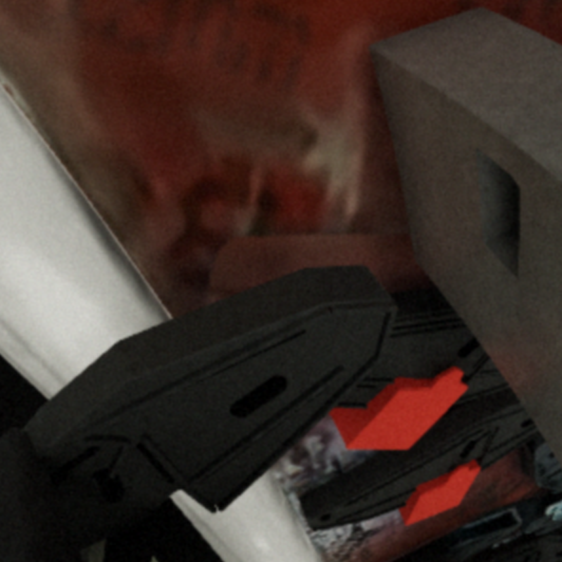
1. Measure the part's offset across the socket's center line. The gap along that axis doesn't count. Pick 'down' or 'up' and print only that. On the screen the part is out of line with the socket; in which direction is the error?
down
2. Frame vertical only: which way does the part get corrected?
Toward the top
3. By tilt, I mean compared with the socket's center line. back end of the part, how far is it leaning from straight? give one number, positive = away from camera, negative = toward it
+10°
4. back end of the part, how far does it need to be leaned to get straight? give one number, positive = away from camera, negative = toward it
-10°
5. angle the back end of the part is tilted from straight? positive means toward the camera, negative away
-10°
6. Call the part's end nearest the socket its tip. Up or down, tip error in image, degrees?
Up 11°
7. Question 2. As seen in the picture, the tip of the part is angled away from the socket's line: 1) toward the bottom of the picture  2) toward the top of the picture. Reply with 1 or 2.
2
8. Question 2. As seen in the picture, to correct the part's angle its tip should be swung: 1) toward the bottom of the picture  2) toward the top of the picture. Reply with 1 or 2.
1
